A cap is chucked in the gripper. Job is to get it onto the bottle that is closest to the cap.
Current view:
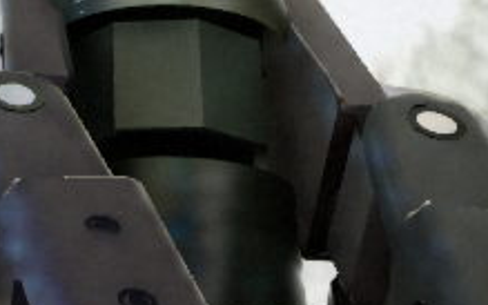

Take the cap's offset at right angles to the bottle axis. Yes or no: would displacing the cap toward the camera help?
Yes

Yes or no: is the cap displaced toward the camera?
No

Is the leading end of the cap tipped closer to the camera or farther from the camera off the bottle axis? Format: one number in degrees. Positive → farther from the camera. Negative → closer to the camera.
0

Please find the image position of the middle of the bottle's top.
(165, 161)

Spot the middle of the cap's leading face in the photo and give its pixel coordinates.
(164, 196)

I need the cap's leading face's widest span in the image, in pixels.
259 px

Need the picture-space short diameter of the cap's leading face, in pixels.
73 px

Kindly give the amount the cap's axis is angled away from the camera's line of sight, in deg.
74°

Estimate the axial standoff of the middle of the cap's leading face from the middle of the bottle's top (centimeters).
0.34 cm

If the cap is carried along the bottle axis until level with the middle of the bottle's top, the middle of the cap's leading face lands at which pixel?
(163, 168)
